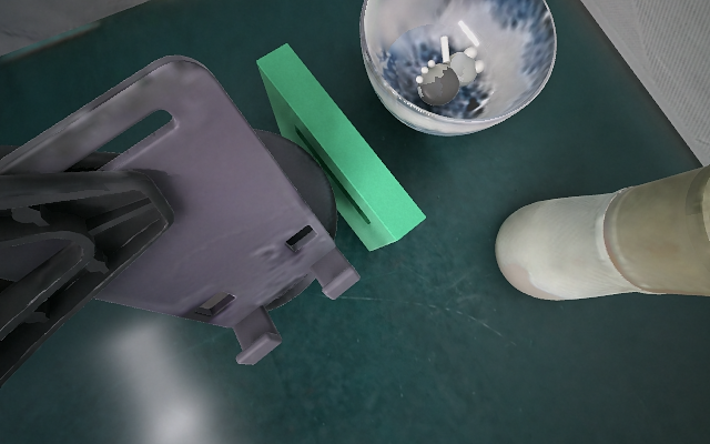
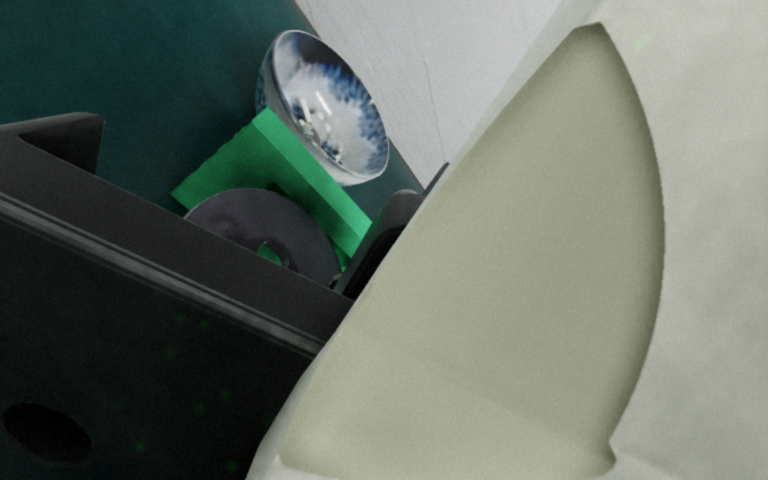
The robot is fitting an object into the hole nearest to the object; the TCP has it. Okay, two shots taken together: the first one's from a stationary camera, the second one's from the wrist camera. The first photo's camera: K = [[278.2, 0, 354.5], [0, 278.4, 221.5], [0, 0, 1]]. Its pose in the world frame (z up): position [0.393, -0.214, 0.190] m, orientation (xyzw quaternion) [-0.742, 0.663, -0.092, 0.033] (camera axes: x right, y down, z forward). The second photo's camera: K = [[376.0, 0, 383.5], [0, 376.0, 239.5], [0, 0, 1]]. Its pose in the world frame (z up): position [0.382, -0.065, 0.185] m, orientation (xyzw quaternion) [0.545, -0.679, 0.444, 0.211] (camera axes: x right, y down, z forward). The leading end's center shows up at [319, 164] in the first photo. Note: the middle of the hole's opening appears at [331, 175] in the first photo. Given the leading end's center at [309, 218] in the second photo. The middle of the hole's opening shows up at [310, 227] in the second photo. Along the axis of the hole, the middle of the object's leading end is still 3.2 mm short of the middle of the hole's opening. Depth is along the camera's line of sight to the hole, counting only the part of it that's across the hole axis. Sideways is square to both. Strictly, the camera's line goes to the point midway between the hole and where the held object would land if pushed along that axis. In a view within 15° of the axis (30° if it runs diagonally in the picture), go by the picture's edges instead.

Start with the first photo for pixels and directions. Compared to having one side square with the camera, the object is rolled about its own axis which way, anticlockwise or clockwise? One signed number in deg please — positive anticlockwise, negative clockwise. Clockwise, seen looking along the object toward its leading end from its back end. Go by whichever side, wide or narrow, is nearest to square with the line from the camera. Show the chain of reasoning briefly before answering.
Across its leading end, its midline runs from [305, 147] to [333, 182]
Square to the camera, that would run from [305, 145] to [332, 183]
So it's rolled about 16° anticlockwise
So: 16

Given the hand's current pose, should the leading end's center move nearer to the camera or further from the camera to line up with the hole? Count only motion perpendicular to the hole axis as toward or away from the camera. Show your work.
The first photo: leading end at [319, 164], hole at [331, 175]
The second photo: leading end at [309, 218], hole at [310, 227]
Let g be the gap along the axis, d the offset away from the first photo's camera, and s the offset downward in the first photo
s ≈ -7.5 mm
In the first photo it looks 2.1 mm out along the axis: 0.98 g + 0.21 d + 0.01 s = 2.1
In the second photo it looks -2.7 mm across the axis (right is positive): -0.66 d + 0.75 s = -2.7
Solving: g = 3.2 mm, d = -4.4 mm
So: Further

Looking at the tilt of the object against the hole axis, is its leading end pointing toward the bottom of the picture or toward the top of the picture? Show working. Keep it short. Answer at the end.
Leading end at [319, 164]
50 mm back along its center line: [232, 228]
If it were straight, that would be at [229, 226]
The difference has a component of 3.1 px toward the bottom of the picture
At about 2.27 px/mm, that's 3.1 / 2.27 = 1.4 mm
Its back end leans asin(1.4 / 50) = 2° that way, so its leading end points toward the top of the picture
So: Up

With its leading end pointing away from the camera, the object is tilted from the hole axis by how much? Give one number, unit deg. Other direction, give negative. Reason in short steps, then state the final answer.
If it were straight, the object would be seen about 79° from end-on
It's seen about 82° from end-on
Its back end leans 82 - 79 = 3° further from the camera, so its leading end points nearer to the camera
So: -3

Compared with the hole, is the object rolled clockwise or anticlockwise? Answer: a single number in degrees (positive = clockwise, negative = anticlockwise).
1

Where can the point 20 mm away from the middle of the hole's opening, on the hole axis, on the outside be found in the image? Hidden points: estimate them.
[299, 198]

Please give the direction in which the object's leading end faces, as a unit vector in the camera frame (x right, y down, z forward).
[0.78, -0.61, 0.11]

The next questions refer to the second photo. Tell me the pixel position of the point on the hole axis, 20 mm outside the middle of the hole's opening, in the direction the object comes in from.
[297, 253]

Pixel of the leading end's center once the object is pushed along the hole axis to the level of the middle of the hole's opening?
[311, 215]

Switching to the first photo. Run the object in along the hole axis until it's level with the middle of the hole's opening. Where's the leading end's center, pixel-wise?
[324, 161]

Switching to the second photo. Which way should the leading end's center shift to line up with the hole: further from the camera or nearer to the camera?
Further

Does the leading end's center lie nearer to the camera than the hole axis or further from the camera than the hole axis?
Nearer
